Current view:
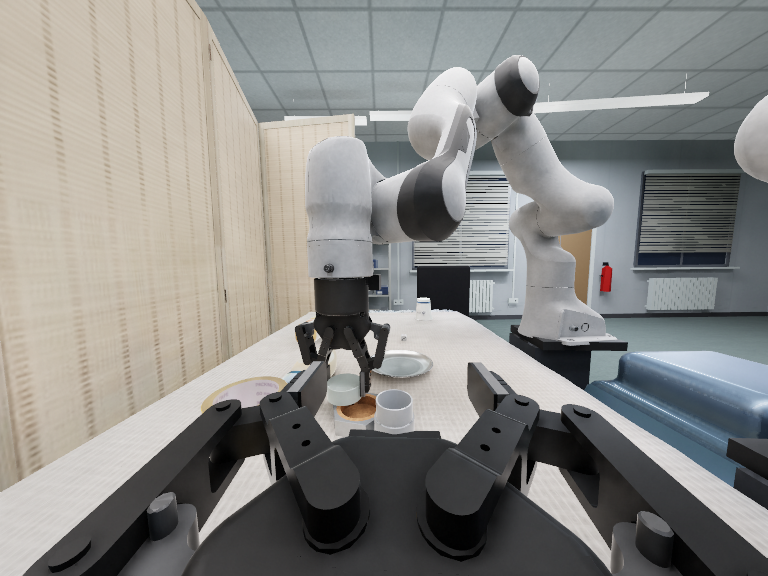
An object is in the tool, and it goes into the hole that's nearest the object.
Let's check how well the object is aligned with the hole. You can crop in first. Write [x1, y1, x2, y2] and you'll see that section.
[280, 330, 390, 440]
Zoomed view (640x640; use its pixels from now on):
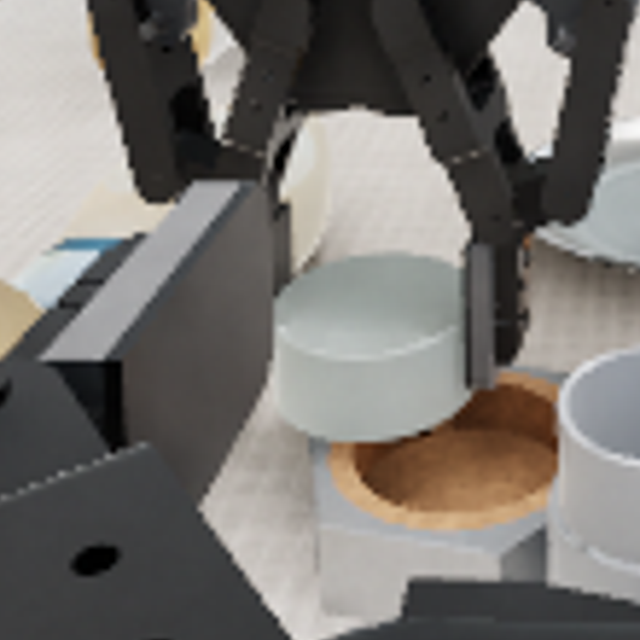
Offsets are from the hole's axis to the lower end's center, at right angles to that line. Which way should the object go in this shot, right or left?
It should go right.
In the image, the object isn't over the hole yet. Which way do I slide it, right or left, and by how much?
Right, 20.7 mm
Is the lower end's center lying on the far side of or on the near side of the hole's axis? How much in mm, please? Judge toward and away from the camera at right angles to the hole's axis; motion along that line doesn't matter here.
Can't tell exactly from this view: probably between 19.0 mm to the far side and 30.0 mm to the far side. I'd look again from closer, or from another side.
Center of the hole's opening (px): (463, 441)
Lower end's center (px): (377, 381)
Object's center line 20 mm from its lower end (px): (375, 306)
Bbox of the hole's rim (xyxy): [352, 380, 573, 513]
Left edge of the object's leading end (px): (274, 391)
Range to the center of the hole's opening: 36.5 cm
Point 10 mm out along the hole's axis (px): (462, 402)
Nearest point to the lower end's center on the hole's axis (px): (463, 424)
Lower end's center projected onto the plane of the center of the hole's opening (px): (378, 397)
